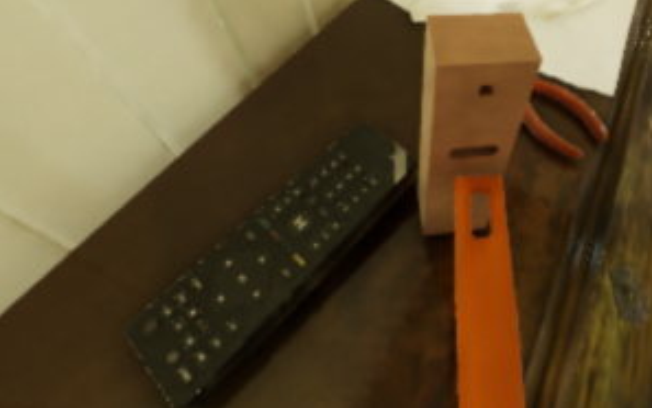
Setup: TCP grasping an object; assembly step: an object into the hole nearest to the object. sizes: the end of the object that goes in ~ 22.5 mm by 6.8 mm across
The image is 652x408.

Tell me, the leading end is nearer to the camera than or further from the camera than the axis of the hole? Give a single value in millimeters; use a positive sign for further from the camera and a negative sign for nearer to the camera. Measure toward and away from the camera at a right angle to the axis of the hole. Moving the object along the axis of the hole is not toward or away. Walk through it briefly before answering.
Leading end at [477, 177], hole at [473, 152]
Gap along the axis ≈ 8.6 mm
Pushed straight in, it lands at [474, 162]
Its miss has a component of 10.4 px further from the camera
Scale that way ≈ 1.14 px/mm
Offset = 10.4 / 1.14 = 9.1 mm
Answer: 9.1
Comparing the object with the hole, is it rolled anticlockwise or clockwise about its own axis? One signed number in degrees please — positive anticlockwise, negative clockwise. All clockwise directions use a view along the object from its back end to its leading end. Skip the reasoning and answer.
6
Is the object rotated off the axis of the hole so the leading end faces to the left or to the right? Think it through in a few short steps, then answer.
Leading end at [477, 177]
50 mm back along its center line: [485, 285]
If it were straight, that would be at [503, 288]
The difference has a component of 17.0 px to the left
At about 2.6 px/mm, that's 17.0 / 2.6 = 6.5 mm
Its back end leans asin(6.5 / 50) = 7° that way, so its leading end points to the right
Answer: Right
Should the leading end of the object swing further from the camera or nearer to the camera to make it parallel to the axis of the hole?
Nearer
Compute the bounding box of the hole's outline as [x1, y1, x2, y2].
[448, 145, 498, 158]
